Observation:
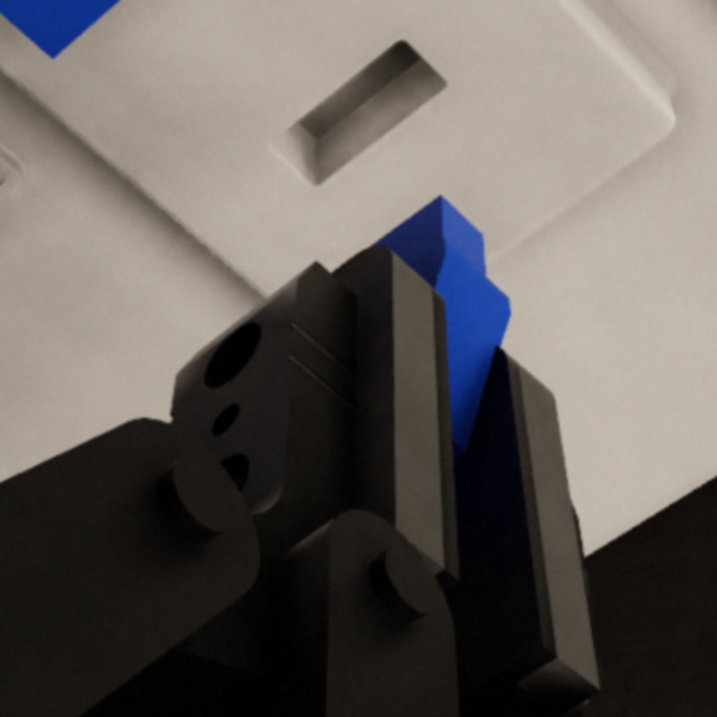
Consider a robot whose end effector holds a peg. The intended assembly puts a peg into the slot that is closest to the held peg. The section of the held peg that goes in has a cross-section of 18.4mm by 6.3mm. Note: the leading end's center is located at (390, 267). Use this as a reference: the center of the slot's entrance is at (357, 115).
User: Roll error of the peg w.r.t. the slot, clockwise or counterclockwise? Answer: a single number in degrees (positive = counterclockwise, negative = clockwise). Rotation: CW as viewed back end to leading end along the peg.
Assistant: 0
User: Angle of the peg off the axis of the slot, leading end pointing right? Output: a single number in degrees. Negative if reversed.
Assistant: 1
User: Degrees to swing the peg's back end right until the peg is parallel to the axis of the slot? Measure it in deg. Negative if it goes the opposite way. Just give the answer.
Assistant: 1
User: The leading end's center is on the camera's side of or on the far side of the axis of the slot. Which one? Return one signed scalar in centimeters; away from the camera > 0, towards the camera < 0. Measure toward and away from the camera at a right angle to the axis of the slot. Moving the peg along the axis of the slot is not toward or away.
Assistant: 0.2
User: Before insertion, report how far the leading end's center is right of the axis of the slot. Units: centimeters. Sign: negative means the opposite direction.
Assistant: 0.3
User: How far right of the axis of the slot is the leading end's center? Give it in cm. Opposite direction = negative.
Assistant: 0.3
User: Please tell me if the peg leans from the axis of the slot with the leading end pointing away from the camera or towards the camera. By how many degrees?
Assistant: Towards, 1°
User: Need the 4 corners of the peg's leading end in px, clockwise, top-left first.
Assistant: (298, 298), (440, 194), (483, 235), (342, 335)
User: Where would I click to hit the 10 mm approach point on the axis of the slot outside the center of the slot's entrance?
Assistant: (357, 164)
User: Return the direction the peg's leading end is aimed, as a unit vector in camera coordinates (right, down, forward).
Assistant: [0.01, -0.58, 0.81]
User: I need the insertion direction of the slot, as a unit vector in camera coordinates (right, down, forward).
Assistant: [0.00, -0.57, 0.82]
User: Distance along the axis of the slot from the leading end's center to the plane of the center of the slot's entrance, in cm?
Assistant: 2.6 cm
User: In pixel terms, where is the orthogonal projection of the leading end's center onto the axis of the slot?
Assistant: (356, 250)
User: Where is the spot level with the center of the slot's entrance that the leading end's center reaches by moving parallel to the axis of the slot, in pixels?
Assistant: (387, 130)
